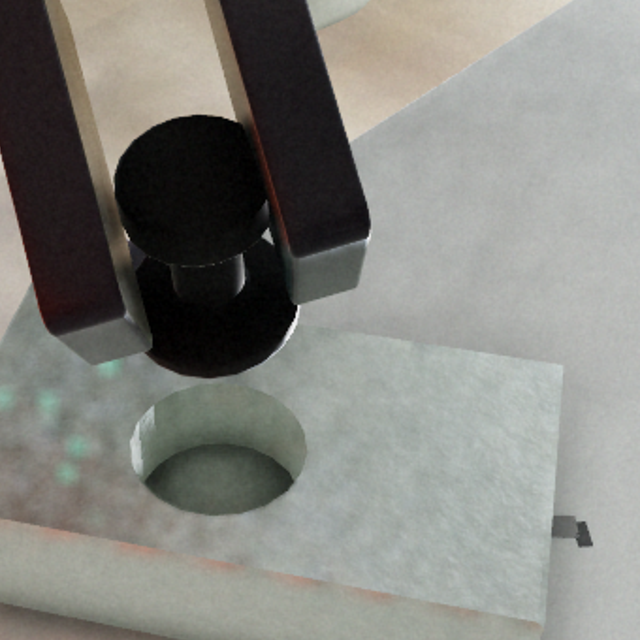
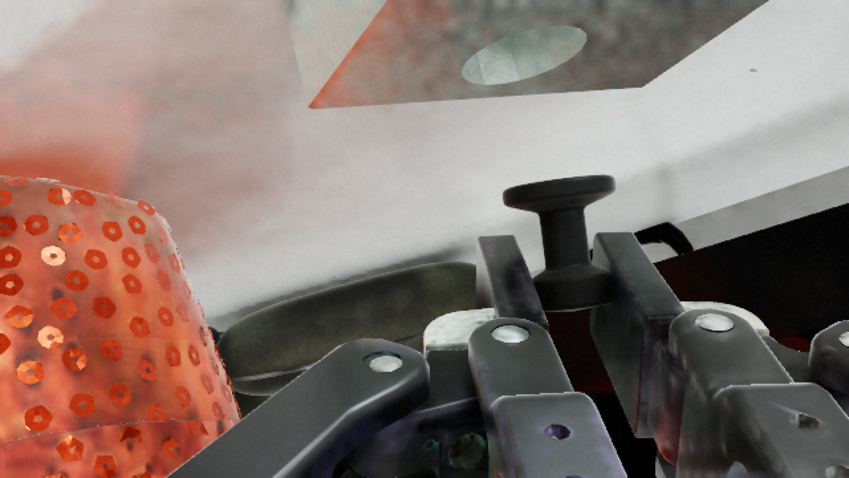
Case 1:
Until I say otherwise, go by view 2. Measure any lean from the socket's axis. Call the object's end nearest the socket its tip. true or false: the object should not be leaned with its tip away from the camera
false
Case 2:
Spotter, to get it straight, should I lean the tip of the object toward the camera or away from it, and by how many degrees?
Away from the camera, 9°
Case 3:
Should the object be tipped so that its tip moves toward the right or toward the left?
Its tip should move toward the left.
